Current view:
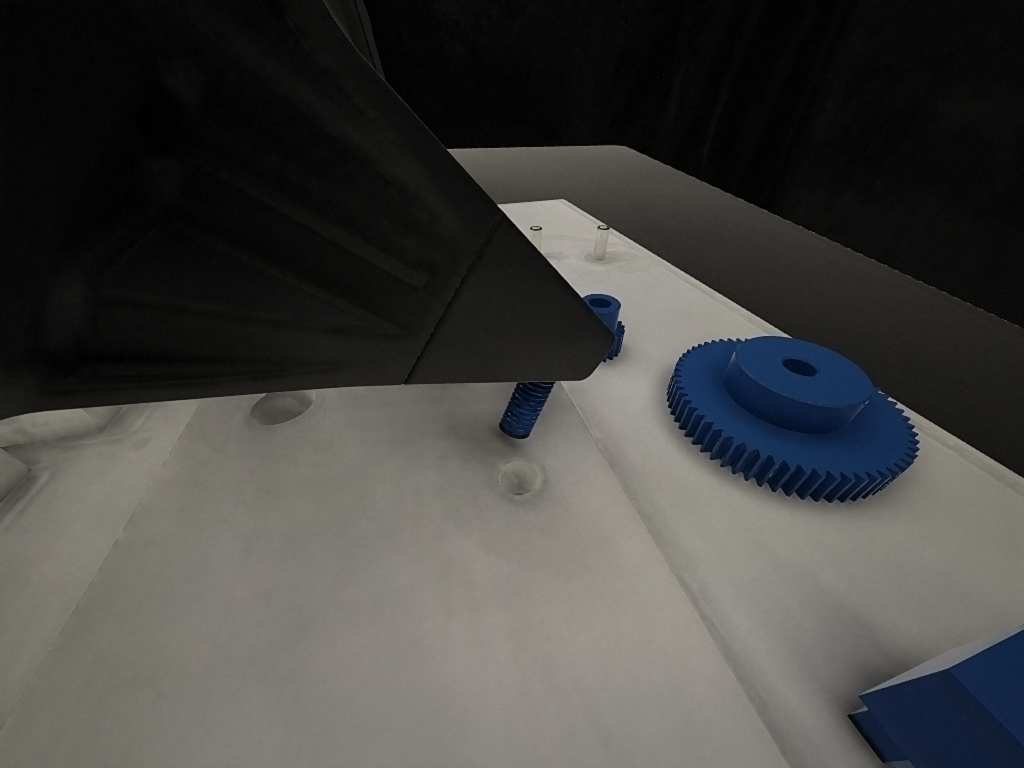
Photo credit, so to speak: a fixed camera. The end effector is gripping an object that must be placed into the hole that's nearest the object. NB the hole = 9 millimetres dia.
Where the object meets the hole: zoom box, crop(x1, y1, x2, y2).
crop(440, 360, 600, 520)
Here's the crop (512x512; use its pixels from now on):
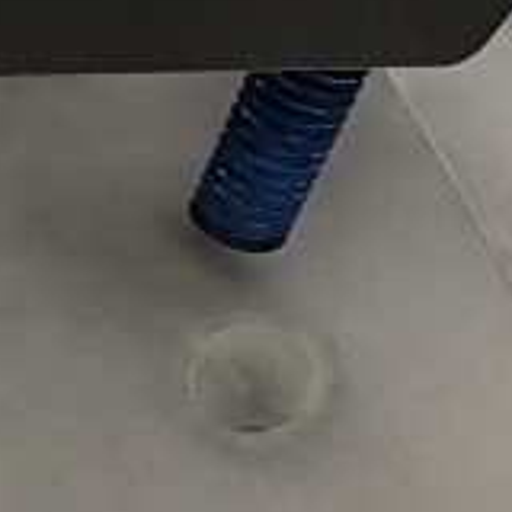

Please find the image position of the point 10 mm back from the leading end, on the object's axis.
x=287, y=114

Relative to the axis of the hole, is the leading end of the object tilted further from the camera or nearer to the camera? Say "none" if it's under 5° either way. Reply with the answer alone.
Nearer

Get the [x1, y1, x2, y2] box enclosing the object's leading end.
[188, 189, 285, 256]

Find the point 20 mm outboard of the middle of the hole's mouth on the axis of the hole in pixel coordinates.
x=249, y=182

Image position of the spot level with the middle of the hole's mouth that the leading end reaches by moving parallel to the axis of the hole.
x=238, y=271

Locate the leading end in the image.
x=237, y=221

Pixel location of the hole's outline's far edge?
x=249, y=324

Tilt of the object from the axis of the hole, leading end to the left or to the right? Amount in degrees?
Left, 22°

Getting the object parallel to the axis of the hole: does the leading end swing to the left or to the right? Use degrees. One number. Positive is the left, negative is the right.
-22

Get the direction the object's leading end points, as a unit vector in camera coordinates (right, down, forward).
[-0.36, 0.83, 0.42]

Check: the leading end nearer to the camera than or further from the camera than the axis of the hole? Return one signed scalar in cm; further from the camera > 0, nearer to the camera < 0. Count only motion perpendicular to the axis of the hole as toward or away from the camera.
+0.98

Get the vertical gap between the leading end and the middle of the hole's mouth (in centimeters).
0.58 cm

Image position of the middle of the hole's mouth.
x=250, y=375
